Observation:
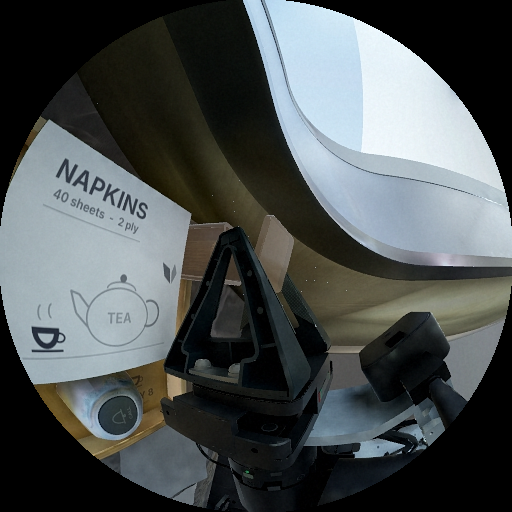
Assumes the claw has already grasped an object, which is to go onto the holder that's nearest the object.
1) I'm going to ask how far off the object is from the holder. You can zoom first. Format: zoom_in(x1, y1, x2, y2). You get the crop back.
zoom_in(160, 170, 330, 340)
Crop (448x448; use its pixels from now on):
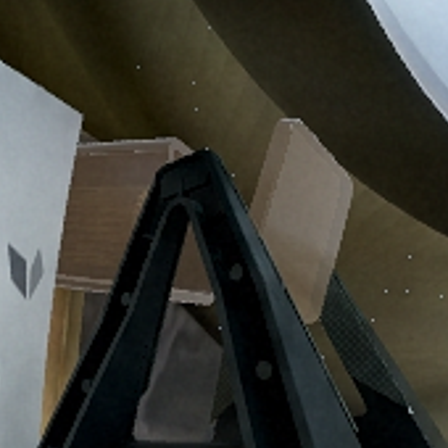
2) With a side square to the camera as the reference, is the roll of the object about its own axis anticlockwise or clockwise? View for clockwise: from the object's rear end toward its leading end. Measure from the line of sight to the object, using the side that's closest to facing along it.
Clockwise
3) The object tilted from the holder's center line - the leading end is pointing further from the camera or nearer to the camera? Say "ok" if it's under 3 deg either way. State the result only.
Further
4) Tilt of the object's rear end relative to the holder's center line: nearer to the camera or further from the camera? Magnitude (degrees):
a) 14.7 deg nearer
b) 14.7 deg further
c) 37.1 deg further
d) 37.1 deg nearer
a
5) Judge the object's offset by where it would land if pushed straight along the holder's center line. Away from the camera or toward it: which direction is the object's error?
Toward the camera.
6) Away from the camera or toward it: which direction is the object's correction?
Away from the camera.
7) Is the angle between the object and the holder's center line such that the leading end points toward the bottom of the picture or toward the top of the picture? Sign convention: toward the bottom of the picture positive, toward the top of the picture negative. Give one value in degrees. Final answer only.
-7.7
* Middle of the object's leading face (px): [294, 230]
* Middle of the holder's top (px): [194, 229]
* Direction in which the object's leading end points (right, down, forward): [-0.83, -0.16, 0.53]
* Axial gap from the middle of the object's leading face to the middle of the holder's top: 29 mm
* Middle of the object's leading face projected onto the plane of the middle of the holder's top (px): [176, 226]
